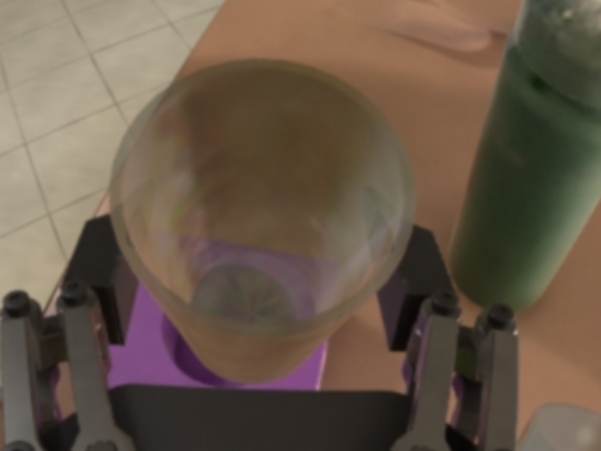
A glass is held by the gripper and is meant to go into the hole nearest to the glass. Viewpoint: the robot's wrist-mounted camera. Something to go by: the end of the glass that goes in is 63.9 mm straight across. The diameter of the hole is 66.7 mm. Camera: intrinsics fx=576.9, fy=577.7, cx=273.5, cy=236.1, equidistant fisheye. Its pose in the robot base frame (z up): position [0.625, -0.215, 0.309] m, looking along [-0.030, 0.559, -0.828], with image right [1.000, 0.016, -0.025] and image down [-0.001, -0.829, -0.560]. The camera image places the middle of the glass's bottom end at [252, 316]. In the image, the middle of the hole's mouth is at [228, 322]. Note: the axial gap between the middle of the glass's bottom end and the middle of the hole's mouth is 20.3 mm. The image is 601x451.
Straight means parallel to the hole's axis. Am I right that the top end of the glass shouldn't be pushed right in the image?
Yes
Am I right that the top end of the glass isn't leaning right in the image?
No
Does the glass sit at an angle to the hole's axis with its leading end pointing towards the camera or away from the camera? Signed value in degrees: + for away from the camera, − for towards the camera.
14
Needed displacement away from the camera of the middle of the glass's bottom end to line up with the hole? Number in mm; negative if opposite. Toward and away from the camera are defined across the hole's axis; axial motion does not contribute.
9
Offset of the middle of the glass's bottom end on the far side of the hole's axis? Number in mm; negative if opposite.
-9
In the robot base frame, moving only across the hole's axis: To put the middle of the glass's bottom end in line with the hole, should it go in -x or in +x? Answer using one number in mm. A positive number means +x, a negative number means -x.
-13
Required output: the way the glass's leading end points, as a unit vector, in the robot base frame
[-0.08, 0.22, -0.97]
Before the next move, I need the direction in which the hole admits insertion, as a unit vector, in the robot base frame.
[0.00, 0.00, -1.00]
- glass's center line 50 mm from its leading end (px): [255, 285]
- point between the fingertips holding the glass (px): [259, 185]
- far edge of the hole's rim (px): [219, 265]
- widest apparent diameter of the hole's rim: 136 px
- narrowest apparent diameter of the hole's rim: 122 px
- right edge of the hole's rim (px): [296, 311]
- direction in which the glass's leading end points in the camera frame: [-0.05, 0.36, 0.93]
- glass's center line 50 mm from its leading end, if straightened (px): [245, 257]
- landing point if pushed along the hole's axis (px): [255, 334]
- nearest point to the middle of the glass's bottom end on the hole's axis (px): [224, 303]
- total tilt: 14°
